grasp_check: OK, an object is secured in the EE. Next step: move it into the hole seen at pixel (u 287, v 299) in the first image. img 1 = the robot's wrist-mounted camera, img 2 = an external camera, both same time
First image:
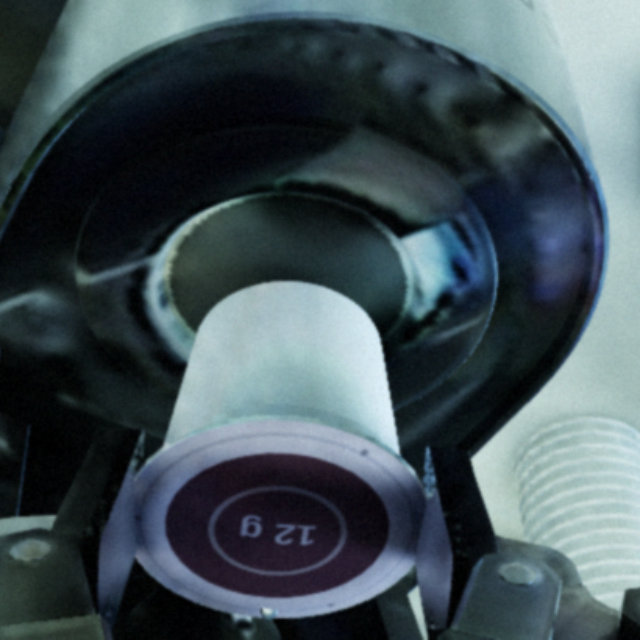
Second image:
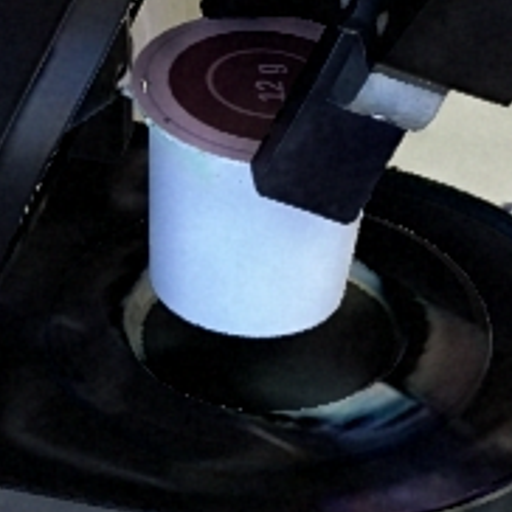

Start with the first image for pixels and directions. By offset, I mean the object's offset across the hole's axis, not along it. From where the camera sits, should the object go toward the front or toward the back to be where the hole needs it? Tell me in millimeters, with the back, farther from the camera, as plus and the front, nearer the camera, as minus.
-4.4 mm
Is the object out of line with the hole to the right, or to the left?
right
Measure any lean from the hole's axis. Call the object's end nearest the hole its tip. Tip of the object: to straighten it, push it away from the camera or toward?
Toward
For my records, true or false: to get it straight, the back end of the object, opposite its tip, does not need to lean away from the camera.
False
